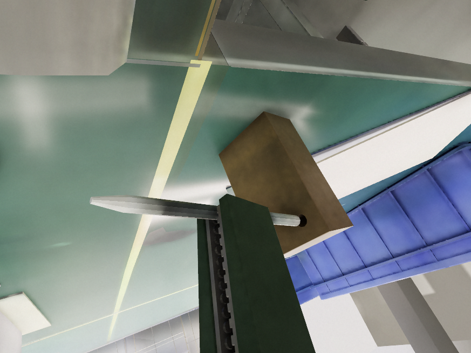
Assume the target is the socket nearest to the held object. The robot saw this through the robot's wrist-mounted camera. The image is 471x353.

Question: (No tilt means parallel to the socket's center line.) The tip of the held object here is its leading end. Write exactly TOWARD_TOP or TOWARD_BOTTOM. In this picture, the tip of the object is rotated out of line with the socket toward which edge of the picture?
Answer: TOWARD_BOTTOM
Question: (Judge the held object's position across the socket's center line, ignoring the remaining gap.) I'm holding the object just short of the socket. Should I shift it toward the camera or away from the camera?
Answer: I should shift it toward the camera.
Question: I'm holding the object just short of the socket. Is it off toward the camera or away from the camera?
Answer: It's off away from the camera.
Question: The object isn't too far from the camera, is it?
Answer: Yes, it is.
